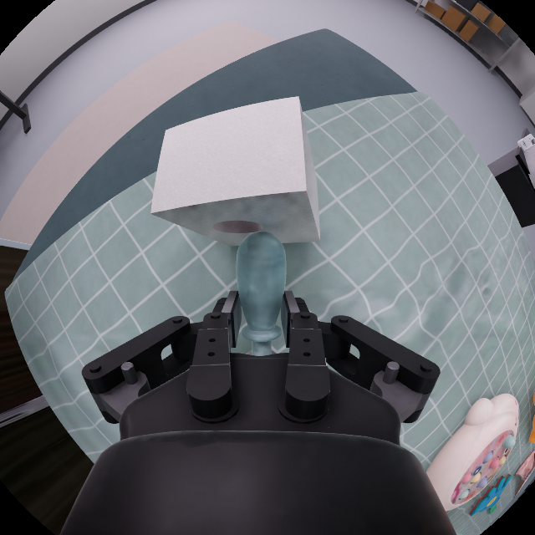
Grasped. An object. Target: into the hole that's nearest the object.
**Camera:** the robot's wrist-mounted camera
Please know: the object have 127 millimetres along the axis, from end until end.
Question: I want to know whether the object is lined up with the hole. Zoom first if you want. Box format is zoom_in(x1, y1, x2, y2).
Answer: zoom_in(100, 150, 340, 390)
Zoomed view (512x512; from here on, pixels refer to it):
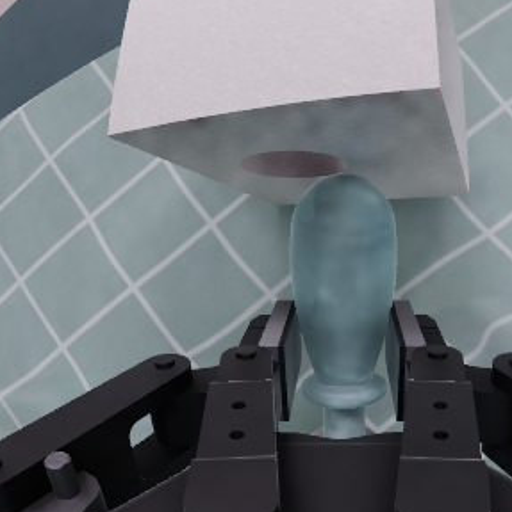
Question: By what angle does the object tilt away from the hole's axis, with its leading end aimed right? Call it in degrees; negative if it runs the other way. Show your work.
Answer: Leading end at (343, 173)
50 mm back along its center line: (343, 339)
If it were straight, that would be at (343, 343)
The difference has a component of 1.9 px right
At about 3.38 px/mm, that's 1.9 / 3.38 = 0.6 mm
Its back end leans asin(0.6 / 50) = 1° that way, so its leading end points left
=> -1
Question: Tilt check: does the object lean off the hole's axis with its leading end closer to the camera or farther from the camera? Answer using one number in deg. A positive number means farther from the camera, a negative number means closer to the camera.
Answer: -9
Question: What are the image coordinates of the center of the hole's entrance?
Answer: (293, 165)
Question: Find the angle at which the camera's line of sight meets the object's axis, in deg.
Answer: 85
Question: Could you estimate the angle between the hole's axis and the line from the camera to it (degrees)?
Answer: 75
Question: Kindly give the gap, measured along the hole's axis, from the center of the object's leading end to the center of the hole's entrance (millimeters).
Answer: 2.4
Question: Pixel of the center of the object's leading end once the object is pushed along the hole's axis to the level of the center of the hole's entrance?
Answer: (343, 165)
